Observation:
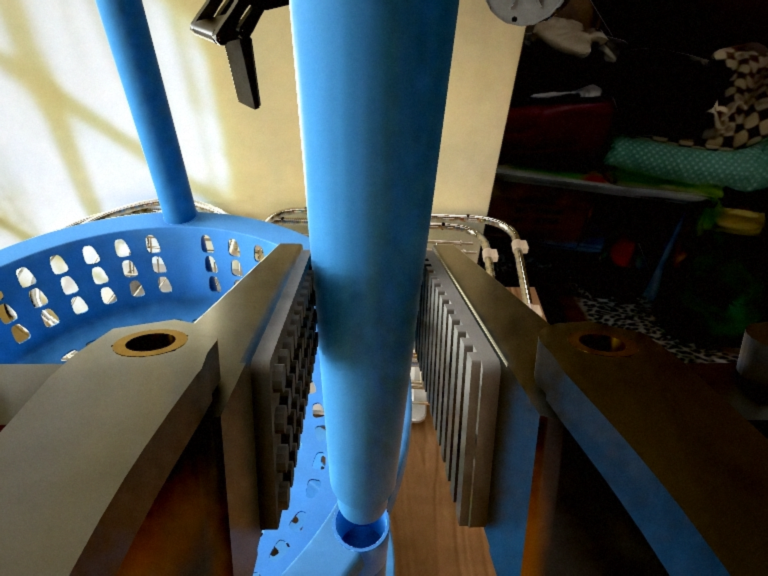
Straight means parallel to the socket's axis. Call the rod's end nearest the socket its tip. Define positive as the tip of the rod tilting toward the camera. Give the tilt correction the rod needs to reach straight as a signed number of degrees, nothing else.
3

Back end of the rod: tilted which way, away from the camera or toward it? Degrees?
Toward the camera, 3°

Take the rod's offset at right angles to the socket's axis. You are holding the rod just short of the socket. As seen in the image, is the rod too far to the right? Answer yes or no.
Yes

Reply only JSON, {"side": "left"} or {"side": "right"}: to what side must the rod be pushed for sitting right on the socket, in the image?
{"side": "left"}

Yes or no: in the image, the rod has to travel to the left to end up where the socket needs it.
Yes

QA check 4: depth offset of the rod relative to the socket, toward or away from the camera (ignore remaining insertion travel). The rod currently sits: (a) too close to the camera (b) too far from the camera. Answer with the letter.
a

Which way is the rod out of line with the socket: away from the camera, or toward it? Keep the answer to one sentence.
It is out of line toward the camera.

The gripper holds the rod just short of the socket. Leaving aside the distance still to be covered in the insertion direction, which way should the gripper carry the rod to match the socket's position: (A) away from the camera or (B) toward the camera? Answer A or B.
A
